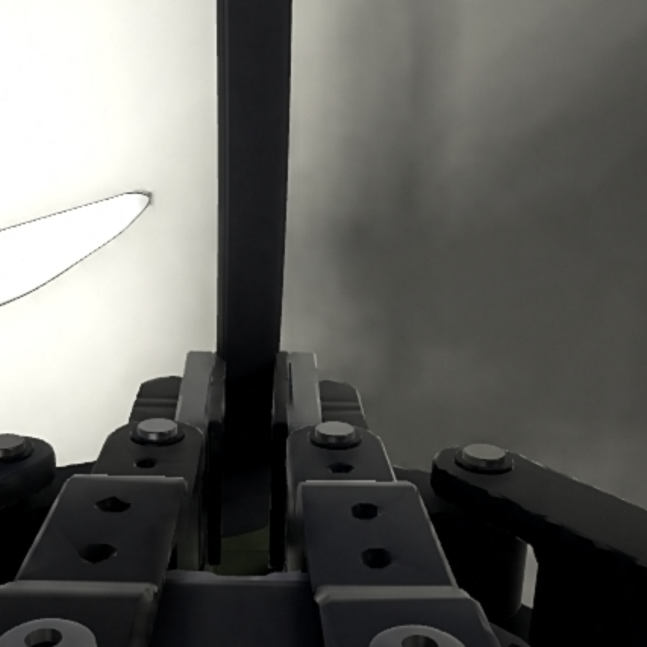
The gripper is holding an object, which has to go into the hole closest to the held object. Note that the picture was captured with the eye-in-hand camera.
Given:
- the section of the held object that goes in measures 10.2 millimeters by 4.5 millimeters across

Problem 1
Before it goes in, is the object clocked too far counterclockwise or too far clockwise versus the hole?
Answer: counterclockwise
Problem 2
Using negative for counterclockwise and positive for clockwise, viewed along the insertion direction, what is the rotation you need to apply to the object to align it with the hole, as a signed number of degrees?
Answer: +25°
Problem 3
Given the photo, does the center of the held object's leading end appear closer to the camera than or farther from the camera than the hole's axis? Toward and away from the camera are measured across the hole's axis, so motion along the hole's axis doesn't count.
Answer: farther
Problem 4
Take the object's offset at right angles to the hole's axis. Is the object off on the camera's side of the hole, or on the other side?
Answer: the other side
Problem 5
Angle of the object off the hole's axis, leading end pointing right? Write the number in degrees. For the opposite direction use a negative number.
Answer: 0
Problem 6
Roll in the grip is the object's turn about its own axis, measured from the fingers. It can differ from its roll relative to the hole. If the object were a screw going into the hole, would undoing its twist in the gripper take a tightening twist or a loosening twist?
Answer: It would take a tightening twist of 26 degrees.
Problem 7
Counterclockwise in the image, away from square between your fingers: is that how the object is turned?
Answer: Yes
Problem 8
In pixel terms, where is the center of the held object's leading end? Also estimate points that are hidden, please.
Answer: (240, 533)
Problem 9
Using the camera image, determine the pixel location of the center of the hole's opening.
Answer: (252, 563)
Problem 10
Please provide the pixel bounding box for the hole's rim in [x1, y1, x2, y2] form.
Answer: [209, 549, 294, 577]
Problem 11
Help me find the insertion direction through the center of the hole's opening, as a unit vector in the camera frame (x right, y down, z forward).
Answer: [-0.03, 0.94, 0.35]
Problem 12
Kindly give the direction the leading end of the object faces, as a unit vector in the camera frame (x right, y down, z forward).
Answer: [-0.03, 0.93, 0.36]
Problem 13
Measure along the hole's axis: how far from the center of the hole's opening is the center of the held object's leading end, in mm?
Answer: 1.6 mm
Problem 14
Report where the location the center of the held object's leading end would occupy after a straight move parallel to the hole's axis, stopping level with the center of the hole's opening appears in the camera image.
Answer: (240, 541)
